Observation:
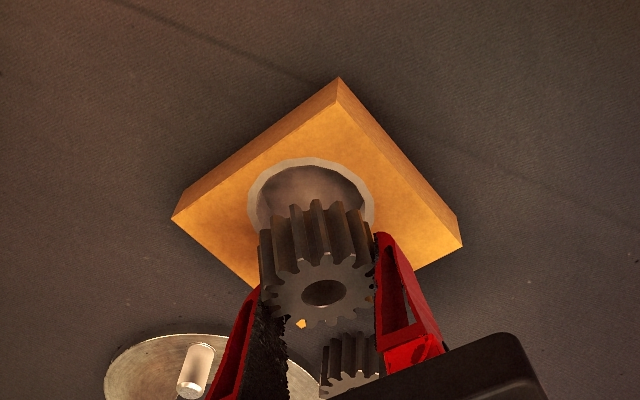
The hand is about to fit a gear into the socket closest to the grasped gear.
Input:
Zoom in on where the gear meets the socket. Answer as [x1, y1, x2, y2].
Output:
[200, 110, 430, 340]
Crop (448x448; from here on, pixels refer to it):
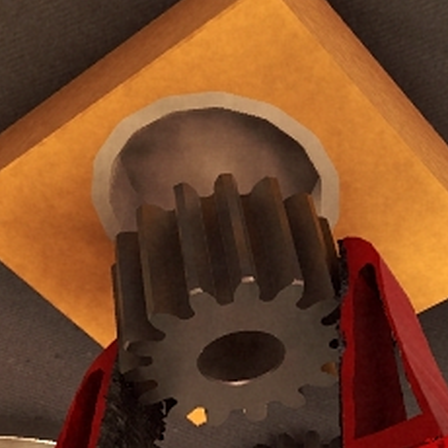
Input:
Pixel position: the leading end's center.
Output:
(221, 251)
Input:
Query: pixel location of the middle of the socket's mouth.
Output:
(215, 198)
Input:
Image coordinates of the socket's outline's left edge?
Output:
(107, 184)
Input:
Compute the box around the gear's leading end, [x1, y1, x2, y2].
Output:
[111, 171, 328, 321]
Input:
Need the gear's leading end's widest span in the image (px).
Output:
221
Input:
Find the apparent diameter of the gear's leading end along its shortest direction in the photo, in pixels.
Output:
145
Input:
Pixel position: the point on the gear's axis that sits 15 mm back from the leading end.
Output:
(232, 312)
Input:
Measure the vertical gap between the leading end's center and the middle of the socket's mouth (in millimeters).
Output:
16.7
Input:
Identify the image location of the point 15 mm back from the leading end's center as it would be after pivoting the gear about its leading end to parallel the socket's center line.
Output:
(214, 305)
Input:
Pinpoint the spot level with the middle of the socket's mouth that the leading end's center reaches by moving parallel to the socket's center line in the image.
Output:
(227, 198)
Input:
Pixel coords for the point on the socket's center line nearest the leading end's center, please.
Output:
(207, 251)
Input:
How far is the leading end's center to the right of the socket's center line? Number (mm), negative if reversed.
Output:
2.6
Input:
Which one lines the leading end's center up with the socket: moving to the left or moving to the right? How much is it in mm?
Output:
2.6 mm left
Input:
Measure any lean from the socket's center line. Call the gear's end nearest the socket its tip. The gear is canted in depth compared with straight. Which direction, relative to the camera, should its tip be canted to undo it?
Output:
Away from the camera
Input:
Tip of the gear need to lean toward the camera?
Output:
No
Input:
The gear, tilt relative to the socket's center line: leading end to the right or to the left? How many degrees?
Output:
13° left
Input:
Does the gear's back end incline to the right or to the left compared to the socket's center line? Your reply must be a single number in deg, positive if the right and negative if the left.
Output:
13
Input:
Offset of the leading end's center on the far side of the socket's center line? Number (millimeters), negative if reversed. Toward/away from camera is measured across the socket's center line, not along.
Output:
-0.3
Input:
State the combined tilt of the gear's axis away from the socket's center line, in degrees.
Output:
15
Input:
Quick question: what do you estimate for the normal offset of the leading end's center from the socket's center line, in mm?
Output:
2.6
